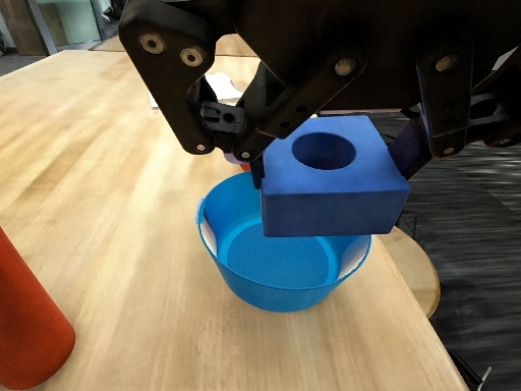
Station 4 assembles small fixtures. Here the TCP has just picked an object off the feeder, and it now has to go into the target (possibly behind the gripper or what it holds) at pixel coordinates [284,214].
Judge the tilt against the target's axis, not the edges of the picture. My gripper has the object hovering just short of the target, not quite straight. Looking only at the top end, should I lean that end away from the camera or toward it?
Away from the camera.
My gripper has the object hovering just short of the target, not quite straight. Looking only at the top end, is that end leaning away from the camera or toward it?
Toward the camera.
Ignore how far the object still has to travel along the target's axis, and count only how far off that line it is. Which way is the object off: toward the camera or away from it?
Away from the camera, 11 mm.
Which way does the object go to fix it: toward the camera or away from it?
Toward the camera, 11 mm.
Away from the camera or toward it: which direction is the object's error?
Away from the camera.
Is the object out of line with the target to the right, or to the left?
right
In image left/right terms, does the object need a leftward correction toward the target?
Yes
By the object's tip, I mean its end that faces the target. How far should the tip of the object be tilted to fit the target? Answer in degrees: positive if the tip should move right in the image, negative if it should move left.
-4°
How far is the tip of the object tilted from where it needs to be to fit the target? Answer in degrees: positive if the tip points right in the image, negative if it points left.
+4°
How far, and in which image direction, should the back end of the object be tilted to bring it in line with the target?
4° to the right
